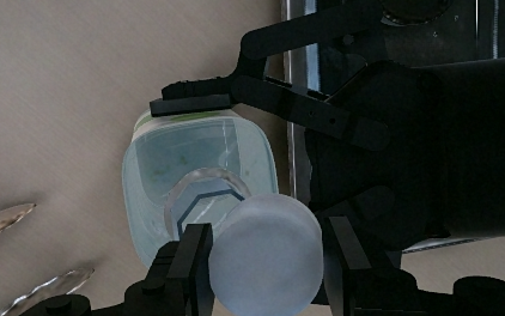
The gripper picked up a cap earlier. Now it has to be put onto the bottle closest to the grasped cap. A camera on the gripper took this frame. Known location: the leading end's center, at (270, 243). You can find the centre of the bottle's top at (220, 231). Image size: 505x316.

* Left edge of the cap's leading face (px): (217, 242)
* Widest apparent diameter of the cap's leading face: 105 px
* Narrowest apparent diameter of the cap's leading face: 99 px
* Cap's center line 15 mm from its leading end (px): (271, 263)
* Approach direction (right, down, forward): [-0.27, -0.16, 0.95]
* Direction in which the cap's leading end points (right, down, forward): [0.01, -0.21, 0.98]
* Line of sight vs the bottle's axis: 21 degrees
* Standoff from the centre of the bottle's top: 9 mm
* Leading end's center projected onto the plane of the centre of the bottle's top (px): (261, 234)
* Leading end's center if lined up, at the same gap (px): (226, 239)
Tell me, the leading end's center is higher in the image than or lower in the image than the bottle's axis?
Lower
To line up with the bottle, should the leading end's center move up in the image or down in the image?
Up
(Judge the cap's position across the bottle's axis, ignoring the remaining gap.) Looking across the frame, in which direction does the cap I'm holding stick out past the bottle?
To the right.
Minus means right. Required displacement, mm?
14 mm
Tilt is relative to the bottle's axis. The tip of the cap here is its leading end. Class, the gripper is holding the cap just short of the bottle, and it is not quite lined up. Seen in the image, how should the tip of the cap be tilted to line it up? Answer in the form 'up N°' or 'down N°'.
down 2°
